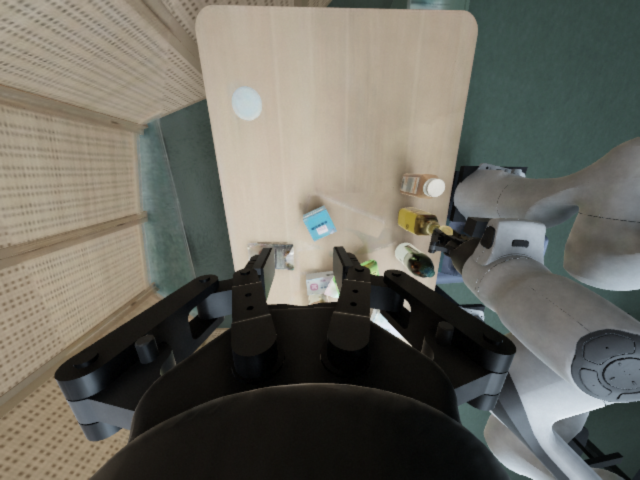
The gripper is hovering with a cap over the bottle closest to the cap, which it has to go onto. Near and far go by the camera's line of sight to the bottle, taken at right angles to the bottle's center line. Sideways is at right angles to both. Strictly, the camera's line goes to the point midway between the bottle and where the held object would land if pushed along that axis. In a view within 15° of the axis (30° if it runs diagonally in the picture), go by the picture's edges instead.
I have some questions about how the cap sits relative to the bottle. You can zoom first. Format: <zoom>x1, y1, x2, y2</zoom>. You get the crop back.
<zoom>380, 200, 480, 300</zoom>
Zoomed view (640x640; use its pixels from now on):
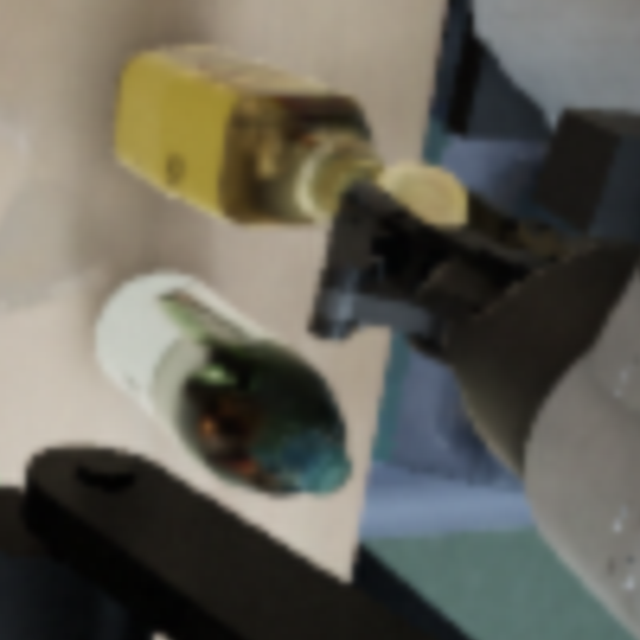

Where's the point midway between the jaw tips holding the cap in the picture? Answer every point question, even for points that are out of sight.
[410, 216]

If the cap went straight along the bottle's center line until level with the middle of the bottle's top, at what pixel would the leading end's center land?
[363, 183]

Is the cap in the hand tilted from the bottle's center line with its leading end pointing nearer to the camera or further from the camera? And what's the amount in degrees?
Unclear from this view: probably between 3° further and 34° further. I'd look again from closer, or from another side.

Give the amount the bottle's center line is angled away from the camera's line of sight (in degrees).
36°

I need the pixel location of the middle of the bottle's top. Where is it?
[361, 192]

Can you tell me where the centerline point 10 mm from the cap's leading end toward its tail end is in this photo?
[421, 204]

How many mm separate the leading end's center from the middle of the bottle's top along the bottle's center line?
Unclear at this size: probably 0 to 39 mm. A closer look would settle it.

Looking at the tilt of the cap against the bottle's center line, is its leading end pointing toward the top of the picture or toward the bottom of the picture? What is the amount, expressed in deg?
Hard to tell from this view: somewhere between 13° up and 17° down. A closer look or another angle would help.

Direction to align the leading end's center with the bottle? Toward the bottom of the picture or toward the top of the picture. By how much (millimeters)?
Unclear from this view: probably between 4.0 mm up and 6.0 mm down. A closer look or another angle would help.

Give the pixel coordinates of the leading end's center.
[407, 203]

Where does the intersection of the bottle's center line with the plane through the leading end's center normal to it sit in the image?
[404, 211]
